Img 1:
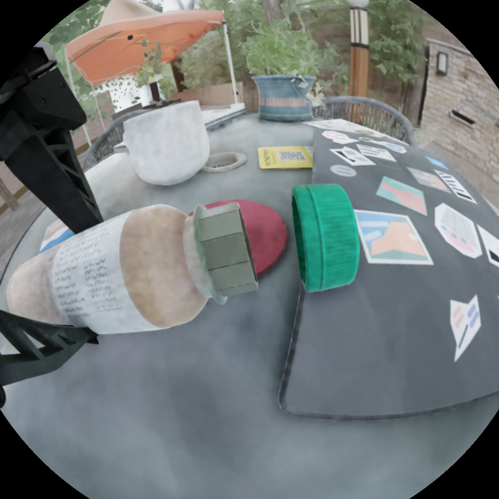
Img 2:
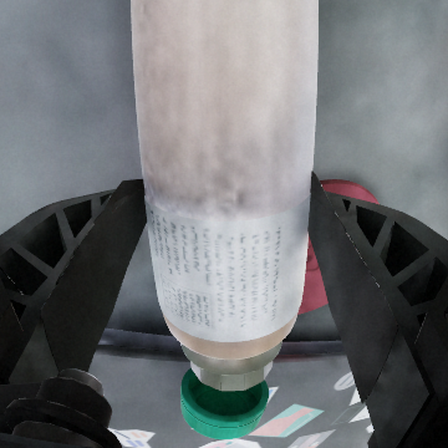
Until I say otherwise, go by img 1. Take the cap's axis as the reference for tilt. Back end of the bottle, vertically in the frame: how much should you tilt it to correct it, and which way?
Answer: 6°, up
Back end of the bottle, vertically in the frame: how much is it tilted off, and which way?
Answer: 6°, down
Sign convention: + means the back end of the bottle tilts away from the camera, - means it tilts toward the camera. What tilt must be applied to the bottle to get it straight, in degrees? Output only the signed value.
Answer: +7
